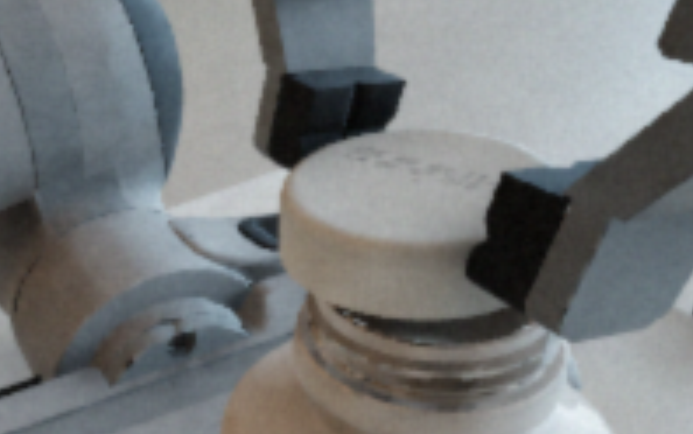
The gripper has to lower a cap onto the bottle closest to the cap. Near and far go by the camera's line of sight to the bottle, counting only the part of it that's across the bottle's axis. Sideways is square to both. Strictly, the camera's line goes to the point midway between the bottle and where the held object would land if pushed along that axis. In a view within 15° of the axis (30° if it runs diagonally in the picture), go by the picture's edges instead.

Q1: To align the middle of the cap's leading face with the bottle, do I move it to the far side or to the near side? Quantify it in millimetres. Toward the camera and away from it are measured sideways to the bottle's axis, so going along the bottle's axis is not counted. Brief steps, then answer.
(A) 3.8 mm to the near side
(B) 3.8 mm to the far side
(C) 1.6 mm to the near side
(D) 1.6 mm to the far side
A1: Bottom at [406, 248], bottle at [430, 280]
Gap along the axis ≈ 3.2 mm
Pushed straight on, it lands at [403, 264]
Its miss has a component of 13.7 px to the far side
Scale that way ≈ 3.59 px/mm
Offset = 13.7 / 3.59 = 3.8 mm
Answer: A
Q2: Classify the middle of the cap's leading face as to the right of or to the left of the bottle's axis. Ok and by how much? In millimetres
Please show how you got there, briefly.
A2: Bottom at [406, 248], bottle at [430, 280]
Gap along the axis ≈ 3.2 mm
Pushed straight on, it lands at [403, 264]
Its miss has a component of 28.9 px left
Scale that way ≈ 7.13 px/mm
Offset = 28.9 / 7.13 = 4.1 mm
Answer: 4.1 mm left
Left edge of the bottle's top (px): [317, 269]
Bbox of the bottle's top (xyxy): [316, 224, 562, 349]
